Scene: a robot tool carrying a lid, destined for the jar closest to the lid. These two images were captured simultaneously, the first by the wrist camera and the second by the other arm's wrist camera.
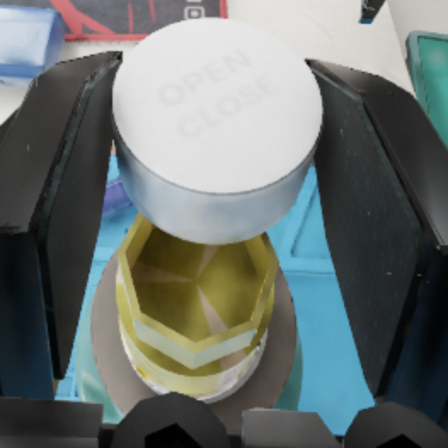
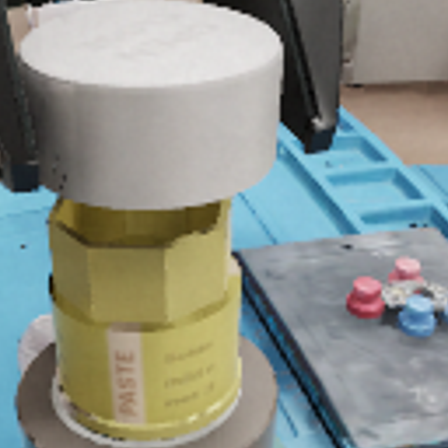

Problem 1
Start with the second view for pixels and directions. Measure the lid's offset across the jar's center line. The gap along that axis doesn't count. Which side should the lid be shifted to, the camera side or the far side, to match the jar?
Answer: The far side, 13.7 mm.
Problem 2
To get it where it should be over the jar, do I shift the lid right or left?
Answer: left
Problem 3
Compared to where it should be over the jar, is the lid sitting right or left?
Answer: right
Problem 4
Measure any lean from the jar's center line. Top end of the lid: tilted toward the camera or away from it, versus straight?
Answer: Toward
